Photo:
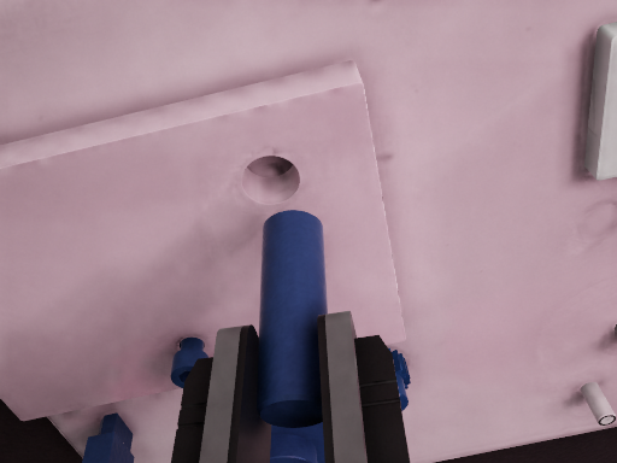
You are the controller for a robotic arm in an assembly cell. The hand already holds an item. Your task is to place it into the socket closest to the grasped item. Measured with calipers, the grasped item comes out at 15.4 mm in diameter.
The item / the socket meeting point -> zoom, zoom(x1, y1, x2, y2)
zoom(60, 80, 430, 450)
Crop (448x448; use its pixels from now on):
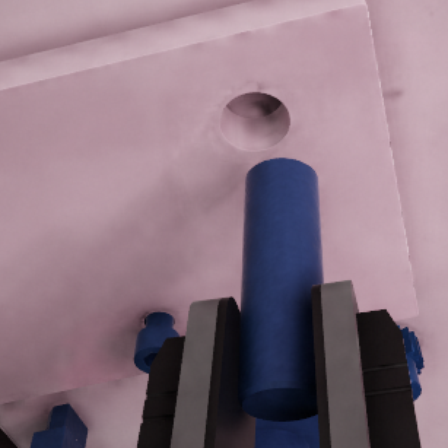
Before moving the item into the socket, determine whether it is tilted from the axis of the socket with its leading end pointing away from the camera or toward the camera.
Toward
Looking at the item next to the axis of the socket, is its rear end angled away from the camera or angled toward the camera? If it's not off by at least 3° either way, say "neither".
Away
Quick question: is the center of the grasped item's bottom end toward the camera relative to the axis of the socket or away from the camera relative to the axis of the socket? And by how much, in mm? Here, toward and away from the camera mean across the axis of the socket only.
0 mm
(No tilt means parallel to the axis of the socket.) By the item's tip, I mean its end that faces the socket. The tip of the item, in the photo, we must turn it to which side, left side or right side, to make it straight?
left
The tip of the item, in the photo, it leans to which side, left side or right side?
right
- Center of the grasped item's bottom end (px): (281, 179)
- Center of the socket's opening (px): (255, 122)
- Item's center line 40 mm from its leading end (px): (283, 356)
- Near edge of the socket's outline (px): (252, 93)
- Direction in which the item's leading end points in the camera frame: [-0.02, -0.77, 0.64]
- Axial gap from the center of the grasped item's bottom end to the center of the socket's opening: 23 mm
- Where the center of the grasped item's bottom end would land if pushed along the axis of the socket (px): (275, 120)
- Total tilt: 12°
